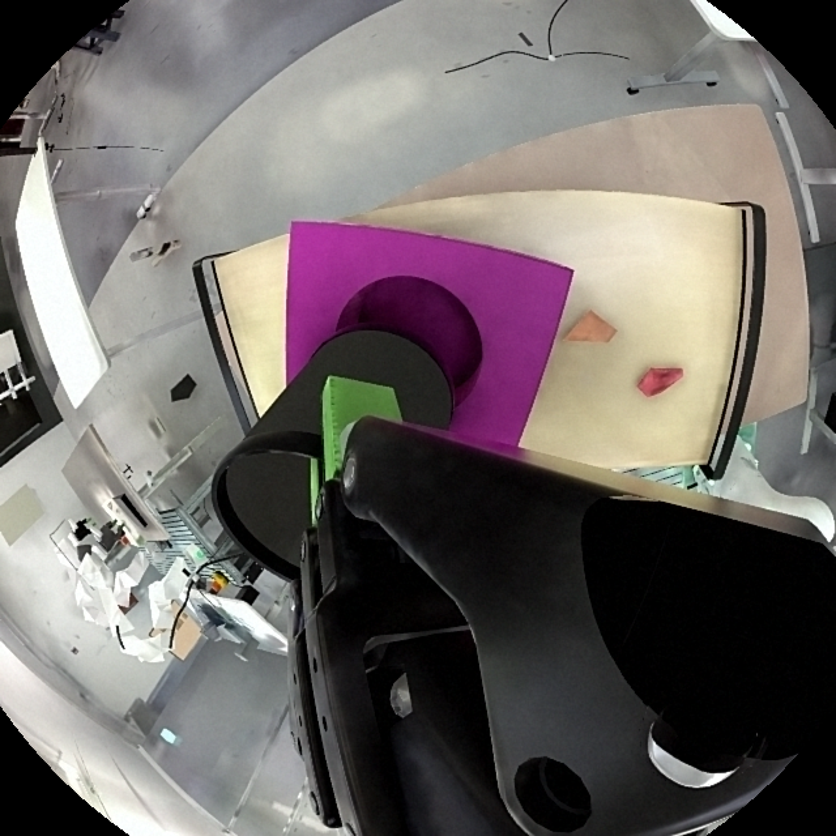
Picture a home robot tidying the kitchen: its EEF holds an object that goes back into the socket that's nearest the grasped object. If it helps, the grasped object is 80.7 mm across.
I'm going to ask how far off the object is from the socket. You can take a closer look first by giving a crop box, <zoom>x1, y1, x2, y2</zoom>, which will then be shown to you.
<zoom>270, 140, 570, 440</zoom>
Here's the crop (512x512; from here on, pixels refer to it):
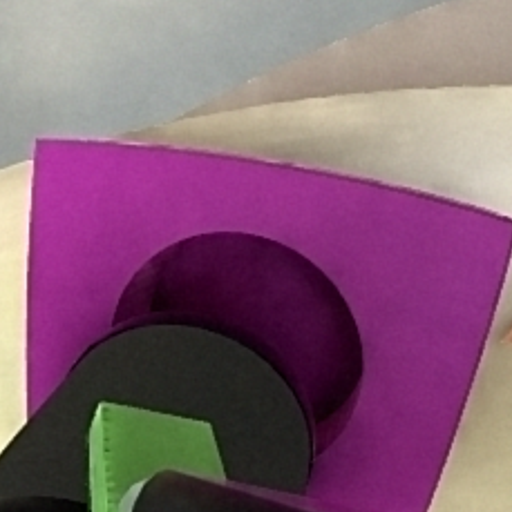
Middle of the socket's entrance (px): (229, 363)
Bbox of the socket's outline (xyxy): [109, 232, 362, 478]
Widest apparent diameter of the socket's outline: 261 px
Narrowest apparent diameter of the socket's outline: 238 px
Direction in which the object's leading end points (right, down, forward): [0.13, -0.55, 0.83]
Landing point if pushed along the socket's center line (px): (196, 419)
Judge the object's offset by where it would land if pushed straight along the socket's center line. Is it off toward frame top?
No
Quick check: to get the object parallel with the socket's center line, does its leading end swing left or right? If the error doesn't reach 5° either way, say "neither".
Right
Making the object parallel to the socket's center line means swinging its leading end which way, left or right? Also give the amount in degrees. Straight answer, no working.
Right, 6°
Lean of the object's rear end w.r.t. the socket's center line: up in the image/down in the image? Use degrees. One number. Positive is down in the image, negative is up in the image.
4
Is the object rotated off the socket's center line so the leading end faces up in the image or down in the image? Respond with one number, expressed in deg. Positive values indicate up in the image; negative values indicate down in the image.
4
